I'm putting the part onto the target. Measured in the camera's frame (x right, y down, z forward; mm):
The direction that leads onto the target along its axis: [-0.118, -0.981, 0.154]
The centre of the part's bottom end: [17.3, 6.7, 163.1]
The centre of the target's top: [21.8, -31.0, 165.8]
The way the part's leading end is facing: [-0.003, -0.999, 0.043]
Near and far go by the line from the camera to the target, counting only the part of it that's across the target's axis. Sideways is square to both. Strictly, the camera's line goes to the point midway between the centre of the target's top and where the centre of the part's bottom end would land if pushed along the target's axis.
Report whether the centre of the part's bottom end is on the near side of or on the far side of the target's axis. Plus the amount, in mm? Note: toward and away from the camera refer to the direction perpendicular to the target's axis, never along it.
Far side, 1.9 mm

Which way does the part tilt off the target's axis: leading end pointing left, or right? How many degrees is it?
Right, 7.4°

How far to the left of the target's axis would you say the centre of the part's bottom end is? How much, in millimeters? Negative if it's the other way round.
9.2

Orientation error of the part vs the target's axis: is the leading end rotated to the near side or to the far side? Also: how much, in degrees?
Near side, 5.5°
